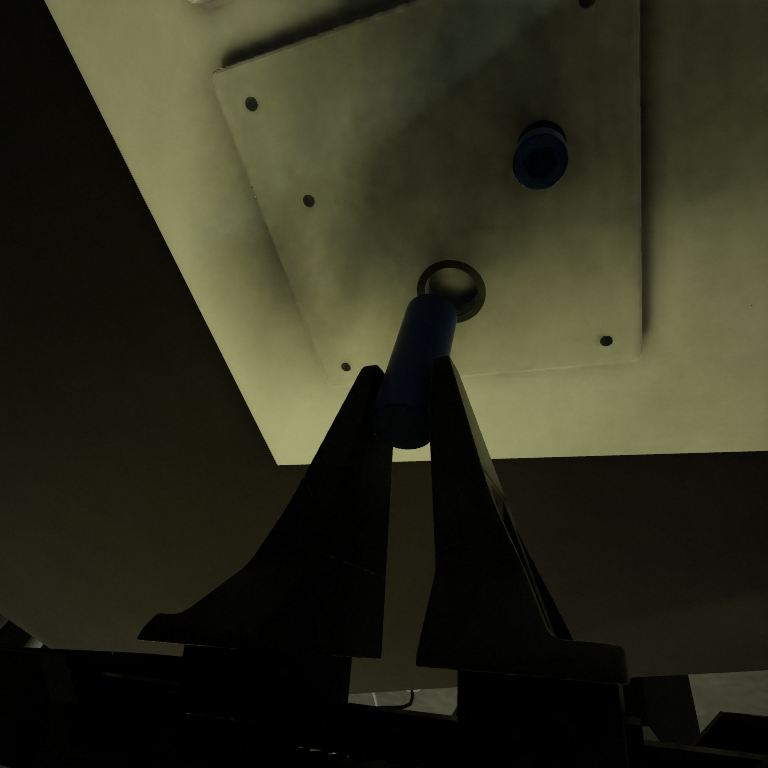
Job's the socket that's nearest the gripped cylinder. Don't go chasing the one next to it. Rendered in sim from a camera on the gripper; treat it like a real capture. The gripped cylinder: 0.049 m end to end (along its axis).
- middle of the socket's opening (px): [450, 292]
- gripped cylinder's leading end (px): [431, 315]
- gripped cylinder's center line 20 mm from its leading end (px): [421, 354]
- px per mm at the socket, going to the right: 3.1
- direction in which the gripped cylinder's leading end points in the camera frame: [0.22, -0.66, 0.72]
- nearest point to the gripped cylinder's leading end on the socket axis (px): [446, 307]
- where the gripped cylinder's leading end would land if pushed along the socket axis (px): [437, 300]
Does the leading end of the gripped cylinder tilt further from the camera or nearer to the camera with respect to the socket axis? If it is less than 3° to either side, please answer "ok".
nearer
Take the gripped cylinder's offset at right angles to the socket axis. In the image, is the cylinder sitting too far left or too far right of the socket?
Left
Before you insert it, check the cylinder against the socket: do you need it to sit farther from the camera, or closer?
Closer
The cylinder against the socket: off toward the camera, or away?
away
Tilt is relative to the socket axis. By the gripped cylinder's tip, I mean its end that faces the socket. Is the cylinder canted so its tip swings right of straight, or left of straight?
Left
